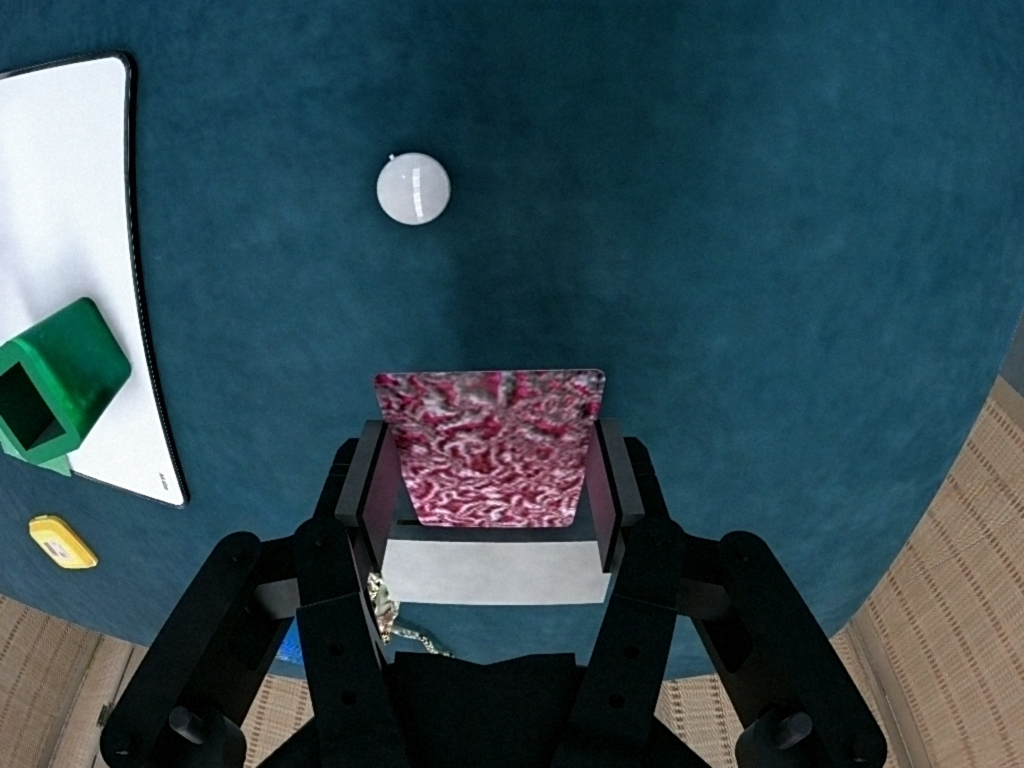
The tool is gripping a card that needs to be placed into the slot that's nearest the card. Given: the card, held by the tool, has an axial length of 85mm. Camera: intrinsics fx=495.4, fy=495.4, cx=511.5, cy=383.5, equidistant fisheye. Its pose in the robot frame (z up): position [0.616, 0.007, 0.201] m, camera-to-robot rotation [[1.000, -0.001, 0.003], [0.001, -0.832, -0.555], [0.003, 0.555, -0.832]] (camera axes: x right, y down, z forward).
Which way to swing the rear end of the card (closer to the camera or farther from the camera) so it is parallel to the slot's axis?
Farther
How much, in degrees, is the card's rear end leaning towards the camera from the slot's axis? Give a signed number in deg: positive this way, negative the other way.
+15
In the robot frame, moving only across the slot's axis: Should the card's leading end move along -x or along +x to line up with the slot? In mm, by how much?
8.0 mm -x
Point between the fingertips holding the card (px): (491, 452)
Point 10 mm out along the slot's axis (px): (474, 506)
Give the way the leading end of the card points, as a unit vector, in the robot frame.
[0.00, -0.97, -0.26]
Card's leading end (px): (496, 526)
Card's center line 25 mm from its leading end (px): (494, 495)
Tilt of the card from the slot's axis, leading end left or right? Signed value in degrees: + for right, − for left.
+1
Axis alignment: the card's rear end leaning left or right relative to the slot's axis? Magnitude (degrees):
1° left
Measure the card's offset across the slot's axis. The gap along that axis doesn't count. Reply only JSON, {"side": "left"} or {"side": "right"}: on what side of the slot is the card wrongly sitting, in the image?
{"side": "right"}
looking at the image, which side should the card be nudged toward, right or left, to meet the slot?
left
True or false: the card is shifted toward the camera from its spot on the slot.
True
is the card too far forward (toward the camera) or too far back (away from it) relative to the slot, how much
too far forward, 6.1 mm
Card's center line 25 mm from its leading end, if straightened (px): (494, 479)
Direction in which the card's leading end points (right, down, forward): [0.00, 0.66, 0.75]
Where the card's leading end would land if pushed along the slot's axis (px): (496, 535)
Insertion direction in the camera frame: [0.00, 0.83, 0.56]
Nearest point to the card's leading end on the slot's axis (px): (475, 515)
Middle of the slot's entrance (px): (476, 523)
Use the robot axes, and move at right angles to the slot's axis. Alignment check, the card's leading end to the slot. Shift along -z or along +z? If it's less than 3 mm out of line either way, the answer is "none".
-z
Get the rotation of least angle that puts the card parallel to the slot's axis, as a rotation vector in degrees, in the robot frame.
[-15, 0, 0]
